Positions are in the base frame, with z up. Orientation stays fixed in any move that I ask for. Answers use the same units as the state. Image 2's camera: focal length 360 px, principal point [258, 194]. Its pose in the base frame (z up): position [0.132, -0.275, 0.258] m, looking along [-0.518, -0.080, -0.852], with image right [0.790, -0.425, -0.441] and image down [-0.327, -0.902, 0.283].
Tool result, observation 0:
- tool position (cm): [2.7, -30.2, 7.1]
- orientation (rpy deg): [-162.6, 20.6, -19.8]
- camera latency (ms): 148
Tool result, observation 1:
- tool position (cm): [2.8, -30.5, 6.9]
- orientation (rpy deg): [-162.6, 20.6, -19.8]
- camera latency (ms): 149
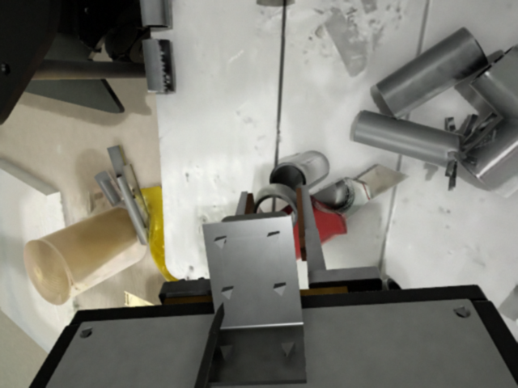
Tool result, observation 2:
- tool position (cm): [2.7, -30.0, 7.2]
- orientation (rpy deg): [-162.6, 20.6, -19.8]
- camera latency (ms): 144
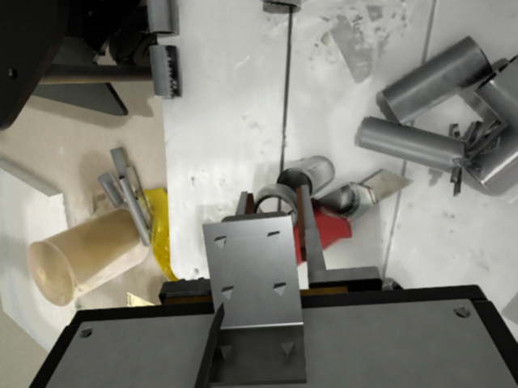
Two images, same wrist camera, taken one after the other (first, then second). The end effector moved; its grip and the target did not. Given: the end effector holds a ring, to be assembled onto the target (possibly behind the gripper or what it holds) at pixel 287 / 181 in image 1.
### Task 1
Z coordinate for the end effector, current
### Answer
7.2 cm
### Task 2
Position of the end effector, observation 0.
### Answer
[2.7, -30.2, 7.1]
